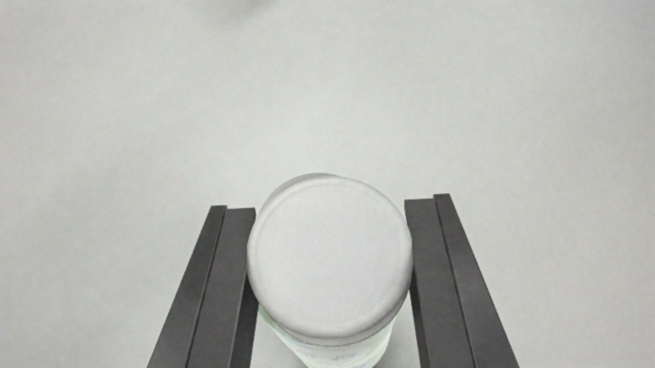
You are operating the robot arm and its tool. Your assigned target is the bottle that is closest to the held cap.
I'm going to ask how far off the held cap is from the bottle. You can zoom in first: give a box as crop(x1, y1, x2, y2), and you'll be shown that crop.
crop(160, 38, 490, 368)
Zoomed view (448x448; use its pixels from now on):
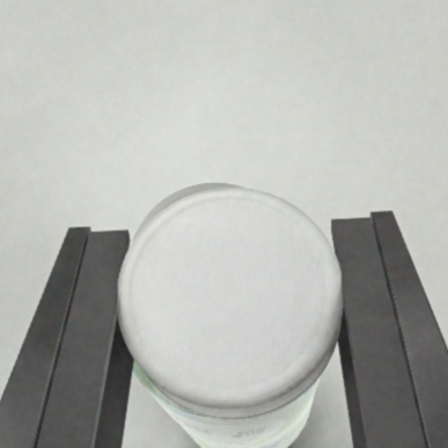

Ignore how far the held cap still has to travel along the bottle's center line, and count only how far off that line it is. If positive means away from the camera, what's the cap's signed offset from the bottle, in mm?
-12.9 mm

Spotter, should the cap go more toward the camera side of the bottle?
No
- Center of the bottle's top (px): (212, 259)
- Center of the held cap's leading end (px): (233, 308)
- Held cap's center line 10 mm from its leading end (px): (229, 294)
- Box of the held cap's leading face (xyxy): [126, 209, 340, 418]
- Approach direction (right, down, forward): [0.06, 0.40, 0.92]
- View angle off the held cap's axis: 15°
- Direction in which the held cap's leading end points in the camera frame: [0.07, 0.39, 0.92]
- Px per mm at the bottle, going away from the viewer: 4.6
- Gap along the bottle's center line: 7.3 mm
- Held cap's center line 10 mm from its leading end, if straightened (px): (230, 293)
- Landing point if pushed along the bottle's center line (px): (235, 317)
